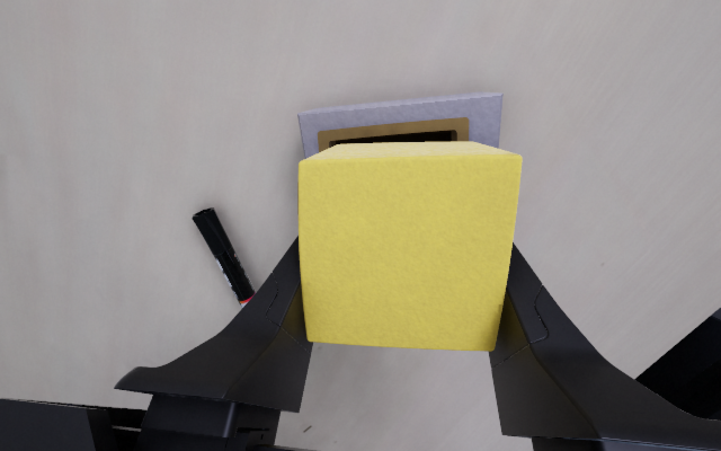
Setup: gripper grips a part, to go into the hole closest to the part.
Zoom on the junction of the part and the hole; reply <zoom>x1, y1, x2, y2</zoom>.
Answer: <zoom>270, 70, 550, 350</zoom>
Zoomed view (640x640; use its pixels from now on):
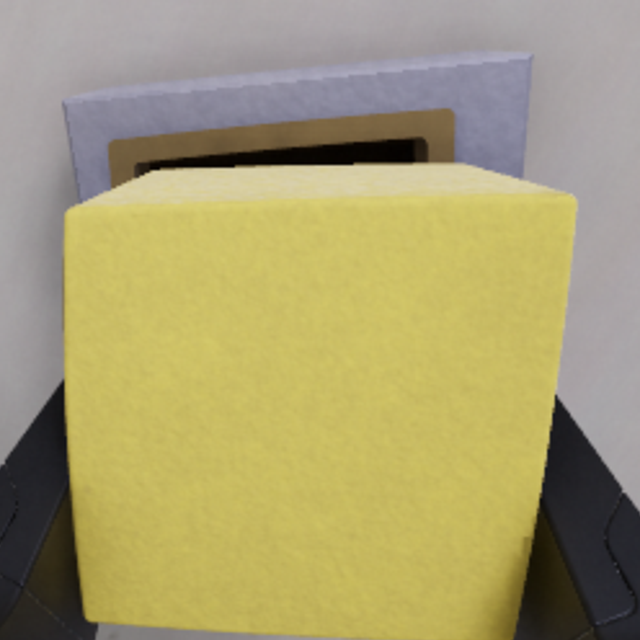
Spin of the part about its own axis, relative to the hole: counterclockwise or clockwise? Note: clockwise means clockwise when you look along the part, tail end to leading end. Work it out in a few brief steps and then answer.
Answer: Across its leading end, its midline runs from (151, 317) to (457, 320)
Matched to the hole, that would run from (152, 325) to (458, 311)
So it's rolled about 3° clockwise
=> clockwise
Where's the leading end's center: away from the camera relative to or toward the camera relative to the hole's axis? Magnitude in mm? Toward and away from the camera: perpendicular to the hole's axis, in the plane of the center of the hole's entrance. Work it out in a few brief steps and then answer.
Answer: Leading end at (300, 318), hole at (282, 289)
Gap along the axis ≈ 16.7 mm
Pushed straight in, it lands at (299, 292)
Its miss has a component of 2.9 px away from the camera
Scale that way ≈ 4.18 px/mm
Offset = 2.9 / 4.18 = 0.7 mm
=> away, 0.7 mm
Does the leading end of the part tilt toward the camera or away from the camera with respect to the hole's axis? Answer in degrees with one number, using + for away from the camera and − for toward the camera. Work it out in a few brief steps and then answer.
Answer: If it were straight, the part would be seen about 21° from end-on
It's seen about 16° from end-on
Its tail end leans 21 - 16 = 5° toward the camera, so its leading end points away from the camera
=> 5
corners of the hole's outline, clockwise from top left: (127, 161), (430, 135), (422, 405), (162, 414)
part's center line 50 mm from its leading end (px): (300, 418)
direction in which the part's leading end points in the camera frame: [0.13, -0.33, 0.94]
